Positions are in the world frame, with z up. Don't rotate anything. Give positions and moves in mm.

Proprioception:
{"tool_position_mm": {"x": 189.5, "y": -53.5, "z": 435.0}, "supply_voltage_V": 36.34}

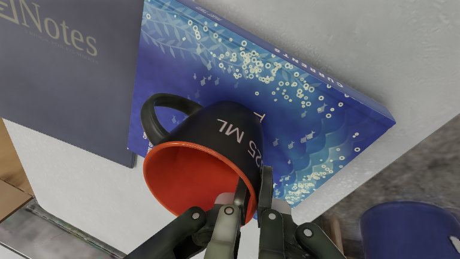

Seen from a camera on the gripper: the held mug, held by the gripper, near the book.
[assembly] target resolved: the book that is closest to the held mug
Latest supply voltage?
36.34 V
